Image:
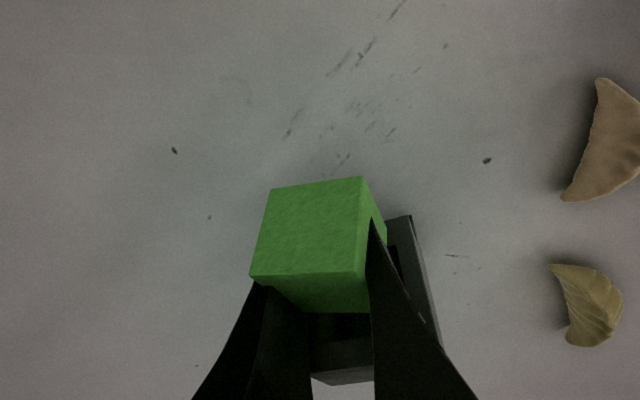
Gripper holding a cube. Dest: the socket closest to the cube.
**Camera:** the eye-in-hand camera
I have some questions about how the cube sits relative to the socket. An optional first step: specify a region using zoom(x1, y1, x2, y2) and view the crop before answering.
zoom(270, 180, 470, 380)
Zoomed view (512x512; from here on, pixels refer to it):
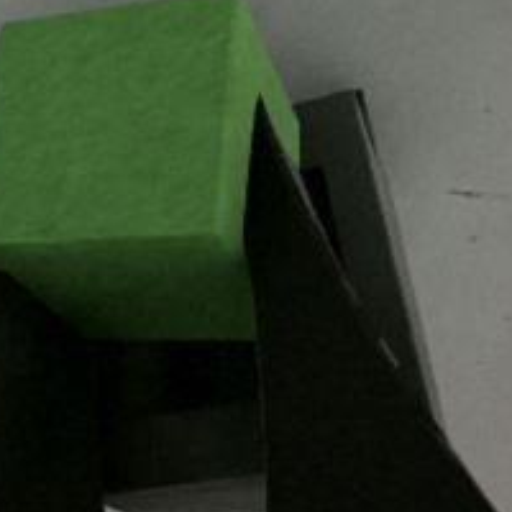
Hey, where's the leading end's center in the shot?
(185, 229)
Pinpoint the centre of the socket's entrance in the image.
(229, 286)
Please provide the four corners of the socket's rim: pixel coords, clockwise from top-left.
(119, 210), (322, 164), (367, 381), (128, 419)
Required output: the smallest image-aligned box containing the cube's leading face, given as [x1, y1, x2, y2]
[64, 124, 301, 341]
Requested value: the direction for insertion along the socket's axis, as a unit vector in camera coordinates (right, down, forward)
[0.37, 0.55, 0.75]
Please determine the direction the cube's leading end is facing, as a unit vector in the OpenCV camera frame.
[0.37, 0.57, 0.74]
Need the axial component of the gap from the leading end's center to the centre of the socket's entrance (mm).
11
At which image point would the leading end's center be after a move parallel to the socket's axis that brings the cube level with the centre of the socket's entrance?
(207, 258)
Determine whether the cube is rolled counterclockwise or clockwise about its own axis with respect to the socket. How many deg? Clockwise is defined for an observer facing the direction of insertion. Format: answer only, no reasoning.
10° clockwise
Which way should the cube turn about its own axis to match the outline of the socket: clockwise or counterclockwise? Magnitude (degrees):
10° counterclockwise
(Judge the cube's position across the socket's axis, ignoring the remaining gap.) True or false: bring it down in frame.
True
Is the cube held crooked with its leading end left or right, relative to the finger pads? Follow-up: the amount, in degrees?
0°
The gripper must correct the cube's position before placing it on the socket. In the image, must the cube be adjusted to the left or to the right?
To the right
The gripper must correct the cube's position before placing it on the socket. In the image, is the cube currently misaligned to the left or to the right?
To the left
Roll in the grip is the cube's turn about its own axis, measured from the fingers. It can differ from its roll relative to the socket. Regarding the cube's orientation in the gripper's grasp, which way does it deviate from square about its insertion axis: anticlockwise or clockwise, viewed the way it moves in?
Clockwise
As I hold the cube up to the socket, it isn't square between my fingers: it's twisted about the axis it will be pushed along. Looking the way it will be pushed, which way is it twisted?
Clockwise
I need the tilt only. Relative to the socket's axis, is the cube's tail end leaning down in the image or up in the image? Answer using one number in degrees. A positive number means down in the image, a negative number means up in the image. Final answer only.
-1
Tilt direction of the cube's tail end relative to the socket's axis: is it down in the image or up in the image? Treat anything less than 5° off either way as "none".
none
